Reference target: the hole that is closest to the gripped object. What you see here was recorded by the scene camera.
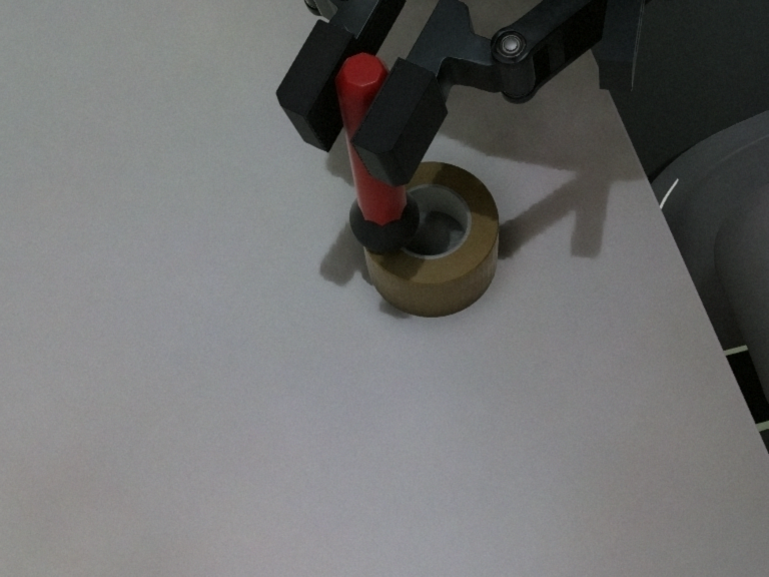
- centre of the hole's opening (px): (429, 221)
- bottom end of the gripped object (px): (385, 221)
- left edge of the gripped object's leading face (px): (350, 225)
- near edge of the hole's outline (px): (433, 255)
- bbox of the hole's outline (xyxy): [391, 187, 467, 255]
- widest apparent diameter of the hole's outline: 77 px
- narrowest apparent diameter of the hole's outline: 68 px
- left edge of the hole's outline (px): (391, 225)
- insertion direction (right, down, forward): [0.07, 0.40, 0.91]
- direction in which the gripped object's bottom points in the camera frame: [0.07, 0.41, 0.91]
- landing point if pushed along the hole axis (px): (385, 224)

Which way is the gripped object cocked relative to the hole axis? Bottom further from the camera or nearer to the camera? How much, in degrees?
nearer, 0.8 degrees

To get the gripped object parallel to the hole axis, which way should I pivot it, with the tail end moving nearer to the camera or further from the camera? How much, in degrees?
nearer, 0.8 degrees
